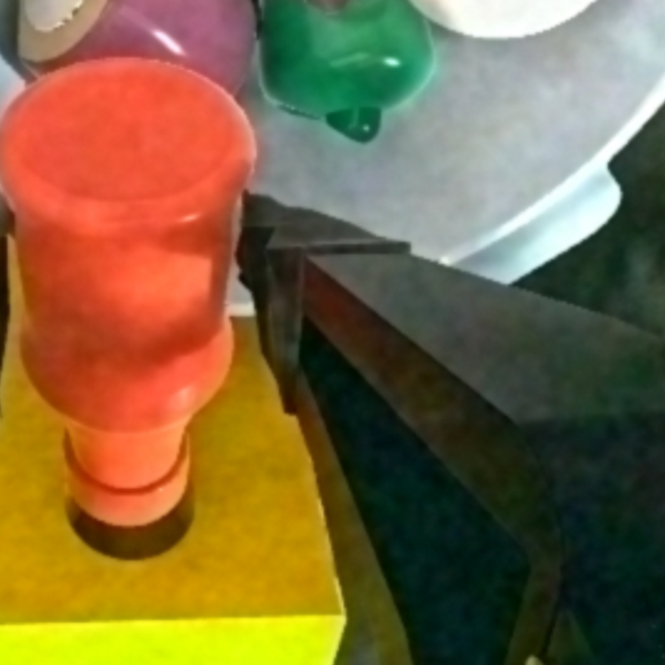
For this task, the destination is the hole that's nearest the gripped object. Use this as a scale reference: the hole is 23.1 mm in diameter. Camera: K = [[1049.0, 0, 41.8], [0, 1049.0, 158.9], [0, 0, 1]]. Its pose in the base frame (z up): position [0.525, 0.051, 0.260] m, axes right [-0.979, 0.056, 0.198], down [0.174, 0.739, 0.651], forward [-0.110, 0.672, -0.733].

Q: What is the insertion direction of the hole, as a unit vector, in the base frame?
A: [0.00, 1.00, 0.00]

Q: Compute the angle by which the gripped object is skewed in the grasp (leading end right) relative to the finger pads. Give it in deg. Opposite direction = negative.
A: +1

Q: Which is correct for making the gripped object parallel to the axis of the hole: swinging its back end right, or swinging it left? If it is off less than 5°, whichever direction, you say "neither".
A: neither

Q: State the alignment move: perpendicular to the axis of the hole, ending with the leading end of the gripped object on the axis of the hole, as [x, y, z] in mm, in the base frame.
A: [-1.0, 0.0, -1.7]

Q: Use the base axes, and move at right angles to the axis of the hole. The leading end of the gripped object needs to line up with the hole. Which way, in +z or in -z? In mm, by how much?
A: 1.7 mm -z

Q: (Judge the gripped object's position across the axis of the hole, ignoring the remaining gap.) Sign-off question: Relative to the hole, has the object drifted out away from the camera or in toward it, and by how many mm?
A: In toward the camera, 1.9 mm

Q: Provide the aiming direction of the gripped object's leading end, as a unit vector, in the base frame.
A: [0.00, 1.00, 0.02]

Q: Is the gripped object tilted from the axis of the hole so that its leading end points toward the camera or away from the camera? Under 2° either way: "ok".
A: ok
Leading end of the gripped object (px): (126, 473)
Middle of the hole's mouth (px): (129, 497)
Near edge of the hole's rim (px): (129, 560)
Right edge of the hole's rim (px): (195, 499)
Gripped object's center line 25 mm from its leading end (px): (124, 382)
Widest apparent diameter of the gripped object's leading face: 122 px
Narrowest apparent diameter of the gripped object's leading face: 106 px
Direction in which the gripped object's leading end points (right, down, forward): [0.06, 0.75, 0.66]
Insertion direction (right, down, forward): [0.06, 0.74, 0.67]
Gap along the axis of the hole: 10.8 mm
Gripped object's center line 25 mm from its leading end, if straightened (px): (125, 385)
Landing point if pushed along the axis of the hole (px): (126, 507)
